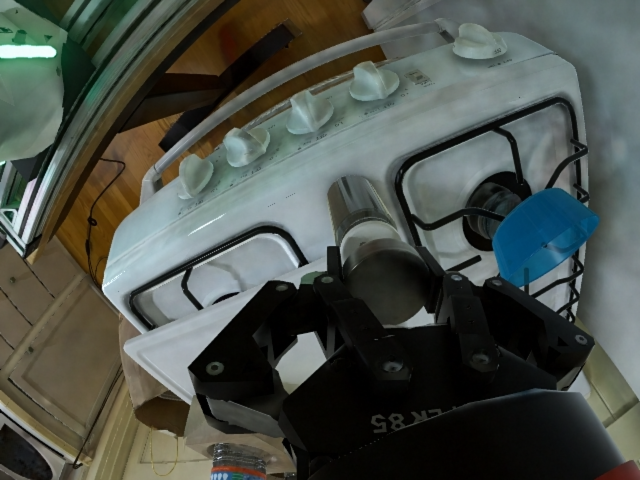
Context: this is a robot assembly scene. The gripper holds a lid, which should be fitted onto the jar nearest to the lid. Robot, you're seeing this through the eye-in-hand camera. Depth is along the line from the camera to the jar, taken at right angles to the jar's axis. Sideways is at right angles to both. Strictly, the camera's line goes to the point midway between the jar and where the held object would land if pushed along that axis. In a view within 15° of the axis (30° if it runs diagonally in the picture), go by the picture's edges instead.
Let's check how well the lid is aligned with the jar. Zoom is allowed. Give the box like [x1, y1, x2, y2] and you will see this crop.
[270, 180, 460, 370]
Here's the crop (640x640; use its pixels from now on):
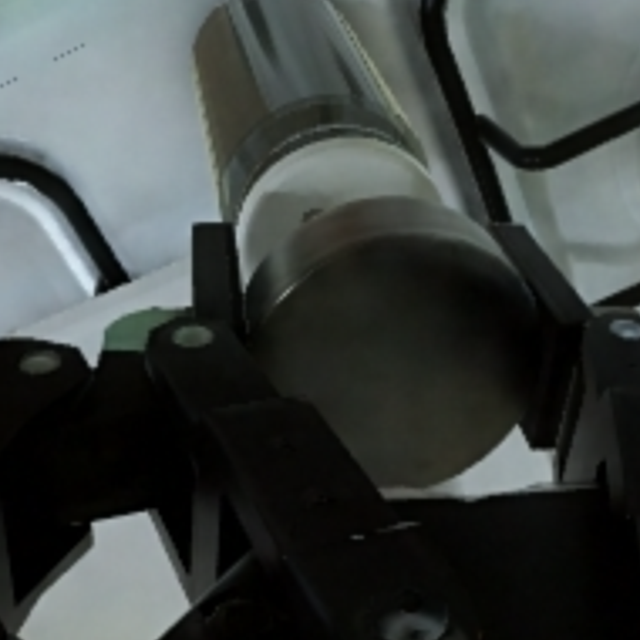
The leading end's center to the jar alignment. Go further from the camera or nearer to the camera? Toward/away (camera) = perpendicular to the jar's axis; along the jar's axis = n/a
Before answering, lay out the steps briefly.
Leading end at [378, 328], jar at [346, 246]
Gap along the axis ≈ 34.6 mm
Pushed straight on, it lands at [335, 212]
Its miss has a component of 35.4 px nearer to the camera
Scale that way ≈ 4.63 px/mm
Offset = 35.4 / 4.63 = 7.6 mm
Answer: further
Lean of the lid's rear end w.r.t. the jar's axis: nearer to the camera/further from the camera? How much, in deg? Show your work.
Leading end at [378, 328]
10 mm back along its center line: [392, 362]
If it were straight, that would be at [393, 369]
The difference has a component of 6.9 px nearer to the camera
At about 5.23 px/mm, that's 6.9 / 5.23 = 1.3 mm
Its rear end leans asin(1.3 / 10) = 7° that way, so its leading end points further from the camera
Answer: 7 deg nearer
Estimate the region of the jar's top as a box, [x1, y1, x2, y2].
[239, 150, 448, 332]
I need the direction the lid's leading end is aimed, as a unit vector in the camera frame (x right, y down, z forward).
[-0.01, -0.38, 0.92]
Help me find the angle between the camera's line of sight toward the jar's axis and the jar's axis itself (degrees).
34
